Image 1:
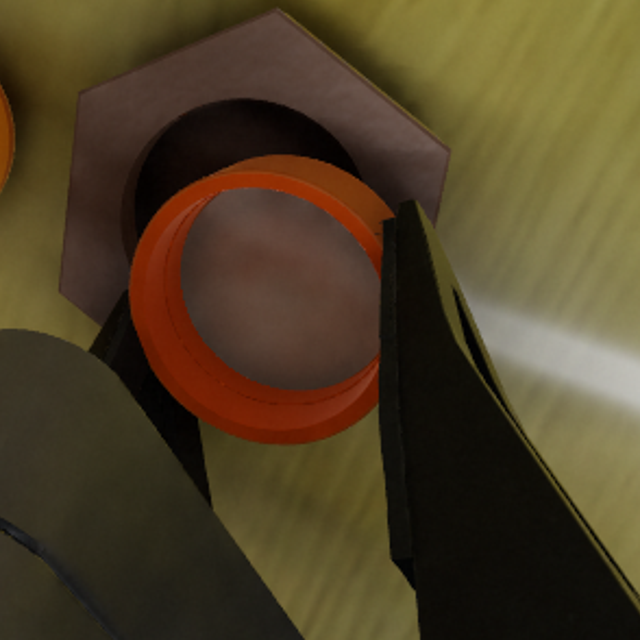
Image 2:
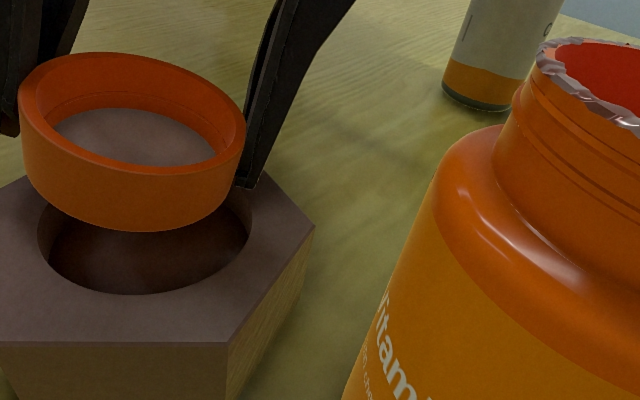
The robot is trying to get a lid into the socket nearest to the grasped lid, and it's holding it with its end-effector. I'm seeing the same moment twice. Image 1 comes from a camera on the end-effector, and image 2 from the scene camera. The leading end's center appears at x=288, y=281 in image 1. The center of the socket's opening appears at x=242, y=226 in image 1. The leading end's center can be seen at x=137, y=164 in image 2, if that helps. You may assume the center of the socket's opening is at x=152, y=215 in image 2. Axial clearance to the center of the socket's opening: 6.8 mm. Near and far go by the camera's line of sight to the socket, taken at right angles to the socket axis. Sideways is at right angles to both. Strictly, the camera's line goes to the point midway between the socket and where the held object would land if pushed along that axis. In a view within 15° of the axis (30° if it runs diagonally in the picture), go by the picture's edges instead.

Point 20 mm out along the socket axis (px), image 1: x=228, y=249
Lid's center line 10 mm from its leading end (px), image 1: x=272, y=297
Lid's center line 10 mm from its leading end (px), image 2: x=141, y=134
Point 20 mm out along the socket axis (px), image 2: x=146, y=149
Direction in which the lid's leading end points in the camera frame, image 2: [-0.37, 0.71, 0.60]
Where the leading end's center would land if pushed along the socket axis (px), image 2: x=139, y=184
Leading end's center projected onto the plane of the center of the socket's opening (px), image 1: x=290, y=271
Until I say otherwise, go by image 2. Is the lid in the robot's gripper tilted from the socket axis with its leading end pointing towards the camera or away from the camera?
Away
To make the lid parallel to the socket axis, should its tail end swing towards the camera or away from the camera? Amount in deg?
5.4 deg away
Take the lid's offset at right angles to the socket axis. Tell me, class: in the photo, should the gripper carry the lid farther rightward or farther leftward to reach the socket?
It should carry it farther rightward.
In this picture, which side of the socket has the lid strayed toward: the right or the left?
It has strayed toward the left.
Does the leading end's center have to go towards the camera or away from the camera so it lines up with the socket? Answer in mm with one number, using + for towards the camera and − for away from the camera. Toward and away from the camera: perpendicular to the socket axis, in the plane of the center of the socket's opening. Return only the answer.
13.2
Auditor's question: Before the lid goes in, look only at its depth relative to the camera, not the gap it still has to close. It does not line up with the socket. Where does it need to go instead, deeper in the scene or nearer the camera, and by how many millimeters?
Nearer the camera, 13.2 mm
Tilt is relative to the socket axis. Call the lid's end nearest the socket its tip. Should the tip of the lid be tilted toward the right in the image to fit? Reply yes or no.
yes
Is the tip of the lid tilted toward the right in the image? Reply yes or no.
no
